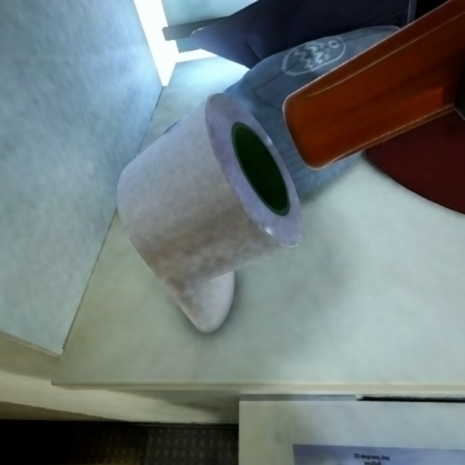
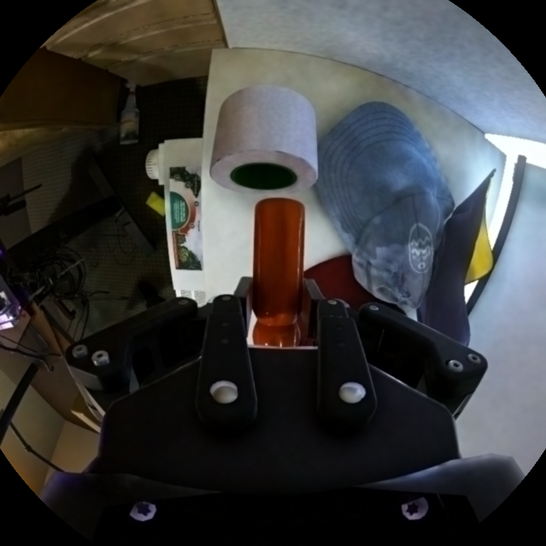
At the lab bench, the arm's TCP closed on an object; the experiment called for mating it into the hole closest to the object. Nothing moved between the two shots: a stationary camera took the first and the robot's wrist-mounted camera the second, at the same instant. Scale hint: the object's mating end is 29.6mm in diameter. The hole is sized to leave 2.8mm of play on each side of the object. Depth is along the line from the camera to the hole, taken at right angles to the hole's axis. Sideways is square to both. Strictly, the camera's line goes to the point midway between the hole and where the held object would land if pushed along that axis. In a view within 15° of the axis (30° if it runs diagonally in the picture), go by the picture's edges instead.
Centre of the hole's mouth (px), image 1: [263, 168]
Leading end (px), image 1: [295, 138]
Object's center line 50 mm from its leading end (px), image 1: [447, 60]
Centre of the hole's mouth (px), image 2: [263, 177]
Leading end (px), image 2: [280, 201]
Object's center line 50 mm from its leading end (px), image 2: [277, 286]
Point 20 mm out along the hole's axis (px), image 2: [261, 209]
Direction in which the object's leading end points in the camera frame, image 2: [0.03, -0.99, -0.10]
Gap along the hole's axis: 13.5 mm
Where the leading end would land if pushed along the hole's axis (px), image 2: [280, 181]
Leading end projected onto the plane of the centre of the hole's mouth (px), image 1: [265, 156]
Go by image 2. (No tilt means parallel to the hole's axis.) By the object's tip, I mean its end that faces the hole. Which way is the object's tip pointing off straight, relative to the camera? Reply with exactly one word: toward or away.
toward
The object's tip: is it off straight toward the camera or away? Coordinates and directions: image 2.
Toward, by 6°.
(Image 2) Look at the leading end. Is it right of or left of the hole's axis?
Right
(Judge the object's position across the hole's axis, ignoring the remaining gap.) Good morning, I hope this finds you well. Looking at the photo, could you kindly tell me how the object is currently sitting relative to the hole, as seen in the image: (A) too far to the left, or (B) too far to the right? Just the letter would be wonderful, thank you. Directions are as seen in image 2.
B
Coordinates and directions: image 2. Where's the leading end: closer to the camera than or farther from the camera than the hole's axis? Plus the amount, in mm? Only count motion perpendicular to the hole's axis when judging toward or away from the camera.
Farther, 3.5 mm
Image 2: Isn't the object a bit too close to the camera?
No
